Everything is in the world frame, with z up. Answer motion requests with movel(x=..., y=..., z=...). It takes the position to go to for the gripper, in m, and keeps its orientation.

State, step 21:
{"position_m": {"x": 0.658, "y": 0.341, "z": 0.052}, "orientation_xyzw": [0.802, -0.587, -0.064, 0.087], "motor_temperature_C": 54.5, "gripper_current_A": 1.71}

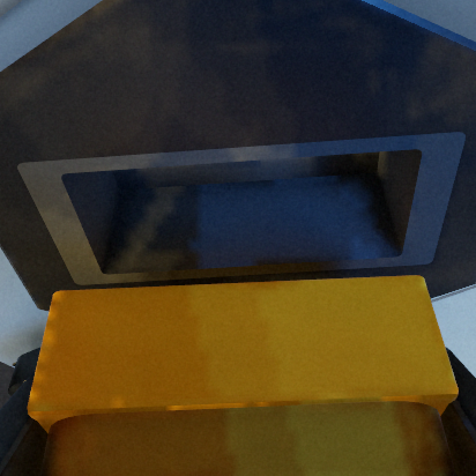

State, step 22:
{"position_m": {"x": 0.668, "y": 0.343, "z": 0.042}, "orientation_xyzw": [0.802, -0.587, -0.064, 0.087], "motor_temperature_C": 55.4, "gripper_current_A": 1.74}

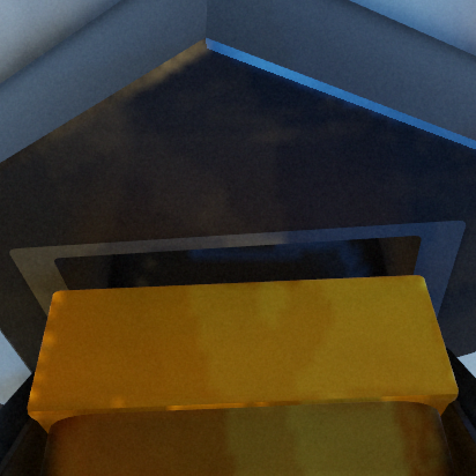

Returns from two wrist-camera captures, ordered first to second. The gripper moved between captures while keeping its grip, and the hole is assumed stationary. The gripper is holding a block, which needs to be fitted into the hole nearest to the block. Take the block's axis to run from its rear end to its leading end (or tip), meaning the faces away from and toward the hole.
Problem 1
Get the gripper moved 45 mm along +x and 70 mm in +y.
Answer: movel(x=0.713, y=0.413, z=0.042)

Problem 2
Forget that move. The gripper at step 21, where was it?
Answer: {"x": 0.658, "y": 0.341, "z": 0.052}

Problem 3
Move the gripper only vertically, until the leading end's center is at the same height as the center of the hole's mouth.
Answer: movel(x=0.668, y=0.343, z=0.038)
